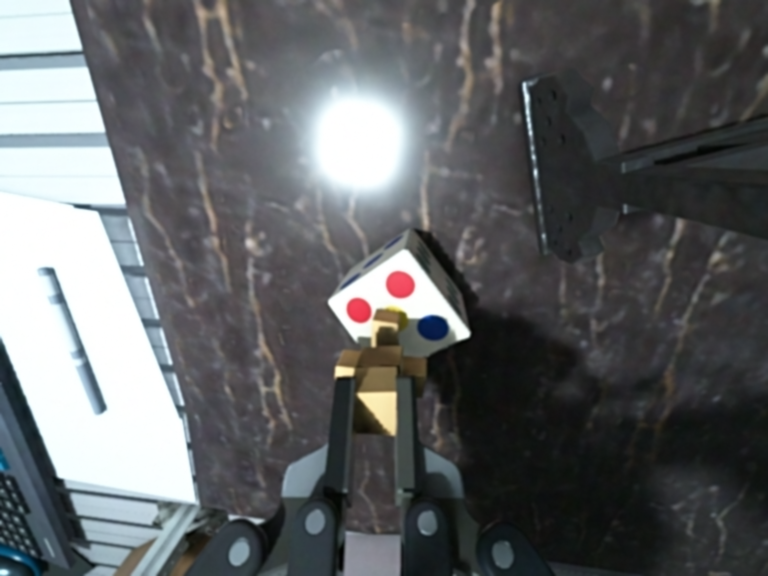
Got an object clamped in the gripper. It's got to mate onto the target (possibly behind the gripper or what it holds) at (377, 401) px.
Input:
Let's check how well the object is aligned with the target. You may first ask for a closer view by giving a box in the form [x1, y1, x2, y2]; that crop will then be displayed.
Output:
[280, 280, 460, 460]
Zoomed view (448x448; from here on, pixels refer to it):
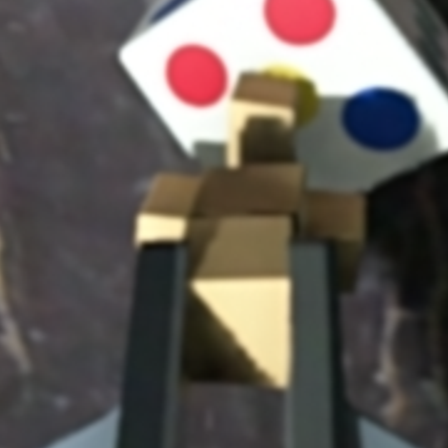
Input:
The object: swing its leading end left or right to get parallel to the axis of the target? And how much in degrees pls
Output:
Right, 7°
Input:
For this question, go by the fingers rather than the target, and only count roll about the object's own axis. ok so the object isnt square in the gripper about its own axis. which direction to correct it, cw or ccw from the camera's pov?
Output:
cw
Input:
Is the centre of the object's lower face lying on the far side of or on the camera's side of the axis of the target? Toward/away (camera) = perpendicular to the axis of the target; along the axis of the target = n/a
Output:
Camera's side
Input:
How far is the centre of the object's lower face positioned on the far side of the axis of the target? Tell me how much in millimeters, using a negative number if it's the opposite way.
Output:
-9
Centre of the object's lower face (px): (238, 267)
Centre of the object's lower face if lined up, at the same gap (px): (241, 311)
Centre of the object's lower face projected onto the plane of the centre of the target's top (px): (240, 257)
